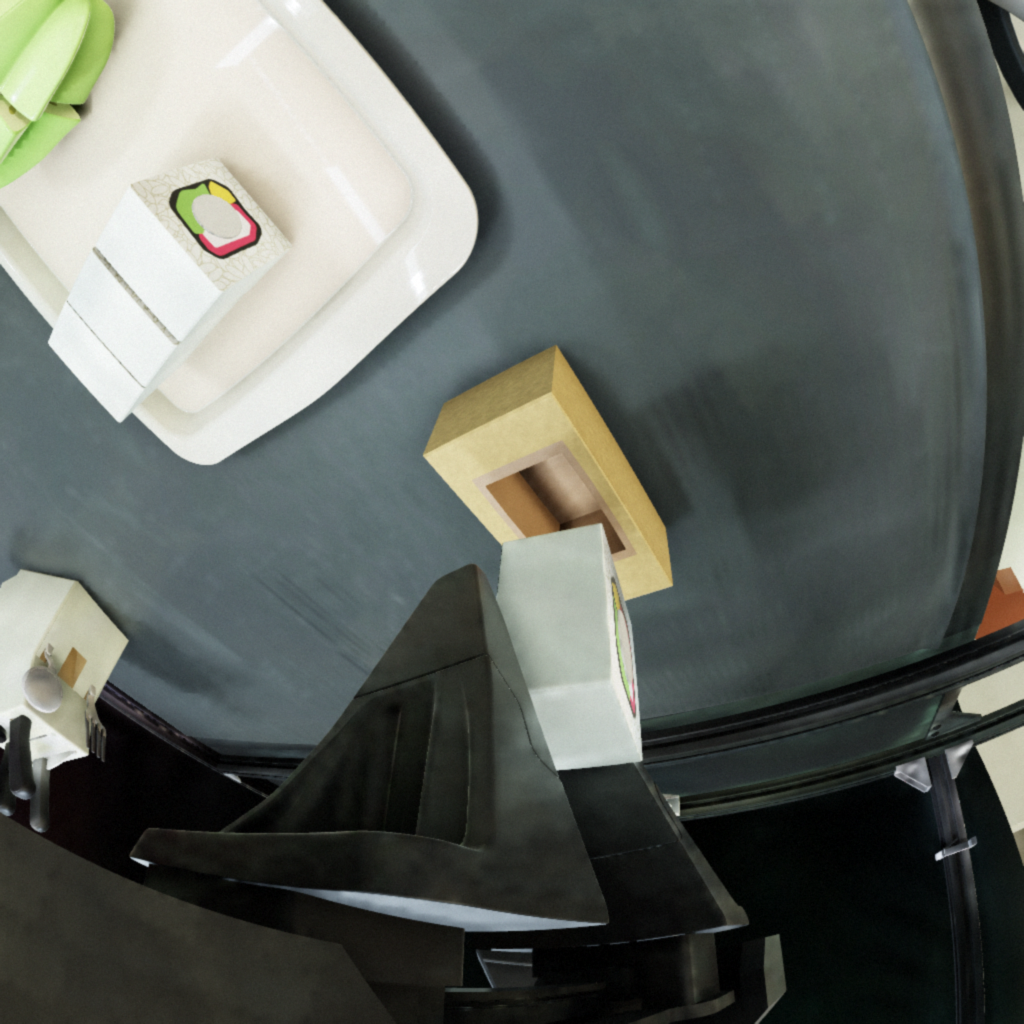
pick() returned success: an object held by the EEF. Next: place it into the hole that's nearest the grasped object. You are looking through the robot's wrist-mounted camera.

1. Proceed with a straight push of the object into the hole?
No. Swing the object's tail end 3 degrees left, pivoting on its leading end. Twist it 14 degrees counterclockwise, as seen from its tail end. Move the object 4.6 mm left and 10.8 mm to the far side. Then guide it straight in.

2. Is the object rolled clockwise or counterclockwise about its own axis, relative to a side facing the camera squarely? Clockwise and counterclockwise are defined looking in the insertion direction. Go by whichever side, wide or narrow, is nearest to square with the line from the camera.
counterclockwise

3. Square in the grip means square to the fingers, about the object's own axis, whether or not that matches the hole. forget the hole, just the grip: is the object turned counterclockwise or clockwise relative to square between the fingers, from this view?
clockwise

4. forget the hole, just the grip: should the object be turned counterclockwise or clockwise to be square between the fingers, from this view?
counterclockwise
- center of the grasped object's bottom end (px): [573, 586]
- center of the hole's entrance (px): [559, 519]
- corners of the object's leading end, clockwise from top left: [502, 539], [601, 519], [631, 624], [551, 637]
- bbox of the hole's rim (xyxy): [483, 452, 627, 572]
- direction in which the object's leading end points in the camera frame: [0.06, -0.67, 0.74]
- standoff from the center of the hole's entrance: 33.6 mm
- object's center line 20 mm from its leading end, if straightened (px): [569, 660]
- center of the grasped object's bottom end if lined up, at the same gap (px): [552, 612]
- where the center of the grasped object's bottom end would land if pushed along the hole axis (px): [576, 491]
